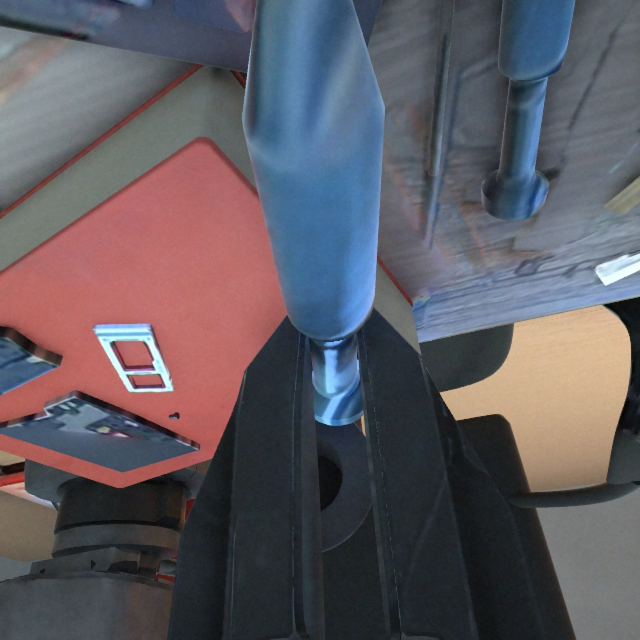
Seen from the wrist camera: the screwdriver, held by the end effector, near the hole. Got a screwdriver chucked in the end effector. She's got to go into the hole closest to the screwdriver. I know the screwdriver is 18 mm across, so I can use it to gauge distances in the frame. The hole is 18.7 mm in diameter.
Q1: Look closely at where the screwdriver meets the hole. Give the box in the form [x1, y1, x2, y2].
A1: [200, 180, 560, 540]
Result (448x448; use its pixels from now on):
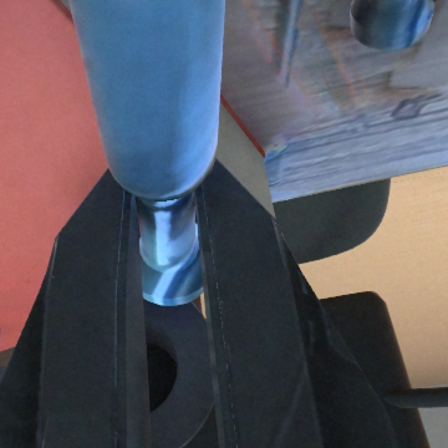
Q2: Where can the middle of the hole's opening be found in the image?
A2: (127, 365)
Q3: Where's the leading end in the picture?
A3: (170, 260)
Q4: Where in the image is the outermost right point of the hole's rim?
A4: (177, 365)
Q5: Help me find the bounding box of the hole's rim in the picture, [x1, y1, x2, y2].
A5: [77, 315, 177, 419]
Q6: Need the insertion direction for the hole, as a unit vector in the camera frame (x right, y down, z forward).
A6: [0.06, 0.39, 0.92]
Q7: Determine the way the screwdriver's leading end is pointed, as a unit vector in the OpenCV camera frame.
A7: [0.05, 0.49, 0.87]
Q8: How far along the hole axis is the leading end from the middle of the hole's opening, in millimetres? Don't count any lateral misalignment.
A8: Unclear when looking along the axis: probably 2 to 15 mm. A look from the side would help.
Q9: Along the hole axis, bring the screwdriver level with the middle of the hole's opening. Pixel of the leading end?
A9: (171, 272)
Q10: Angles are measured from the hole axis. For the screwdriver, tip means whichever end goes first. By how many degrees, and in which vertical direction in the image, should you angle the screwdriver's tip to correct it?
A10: 6° up
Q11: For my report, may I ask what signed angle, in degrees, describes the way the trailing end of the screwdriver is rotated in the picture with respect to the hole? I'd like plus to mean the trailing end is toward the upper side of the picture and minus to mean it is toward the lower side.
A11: +6°
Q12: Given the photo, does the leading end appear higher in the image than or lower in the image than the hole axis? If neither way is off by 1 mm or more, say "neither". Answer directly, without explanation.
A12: higher
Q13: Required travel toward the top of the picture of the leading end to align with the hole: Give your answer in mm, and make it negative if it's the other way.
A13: -17.7
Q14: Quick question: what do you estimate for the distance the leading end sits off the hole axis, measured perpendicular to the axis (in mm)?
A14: 19.6
